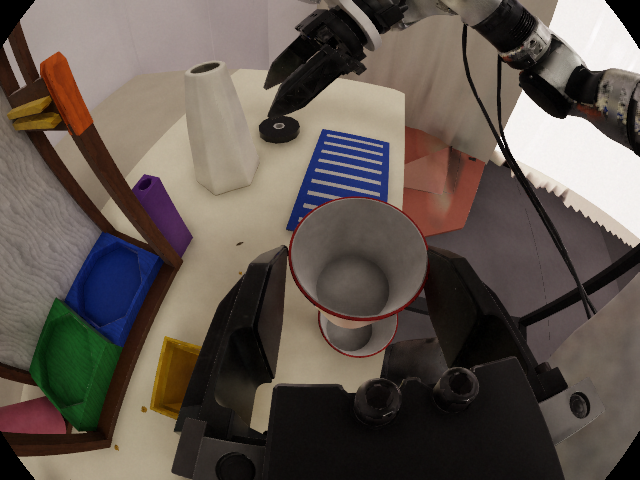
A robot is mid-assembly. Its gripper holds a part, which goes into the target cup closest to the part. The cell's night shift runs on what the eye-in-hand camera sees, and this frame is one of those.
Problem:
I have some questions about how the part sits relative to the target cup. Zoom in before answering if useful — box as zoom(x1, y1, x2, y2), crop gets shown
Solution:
zoom(240, 200, 430, 390)
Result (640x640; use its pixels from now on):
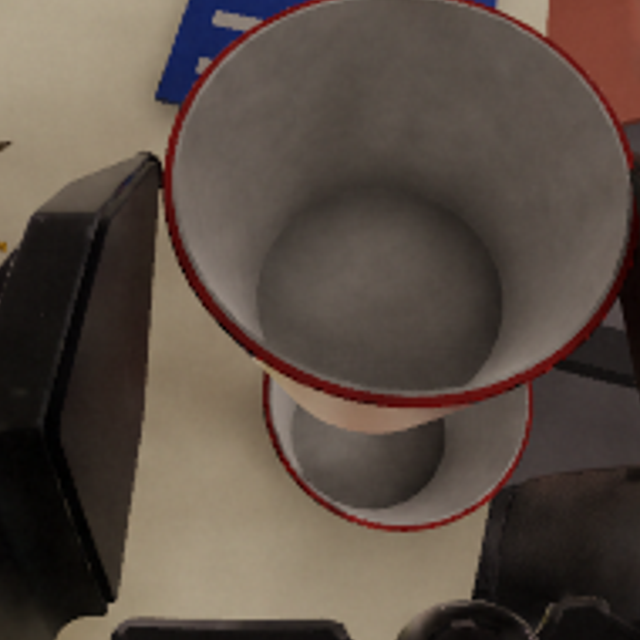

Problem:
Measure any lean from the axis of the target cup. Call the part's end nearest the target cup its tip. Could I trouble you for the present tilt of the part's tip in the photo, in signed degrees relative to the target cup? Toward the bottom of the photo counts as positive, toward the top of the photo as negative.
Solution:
+2°

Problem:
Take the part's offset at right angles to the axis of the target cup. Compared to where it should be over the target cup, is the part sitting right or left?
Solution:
left

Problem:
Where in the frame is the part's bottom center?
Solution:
[374, 327]

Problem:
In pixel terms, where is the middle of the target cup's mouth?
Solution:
[402, 394]

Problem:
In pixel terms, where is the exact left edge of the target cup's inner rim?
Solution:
[271, 393]

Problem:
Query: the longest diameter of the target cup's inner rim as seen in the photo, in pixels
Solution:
256

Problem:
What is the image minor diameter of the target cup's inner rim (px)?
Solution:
244

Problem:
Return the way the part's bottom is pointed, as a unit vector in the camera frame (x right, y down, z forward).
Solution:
[0.03, 0.55, 0.84]

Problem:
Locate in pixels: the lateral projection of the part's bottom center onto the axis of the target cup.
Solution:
[440, 347]

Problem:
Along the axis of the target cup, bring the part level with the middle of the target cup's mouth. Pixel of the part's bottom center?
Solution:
[346, 377]

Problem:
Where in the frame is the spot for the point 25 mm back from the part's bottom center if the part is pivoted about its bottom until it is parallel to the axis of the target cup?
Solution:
[406, 267]
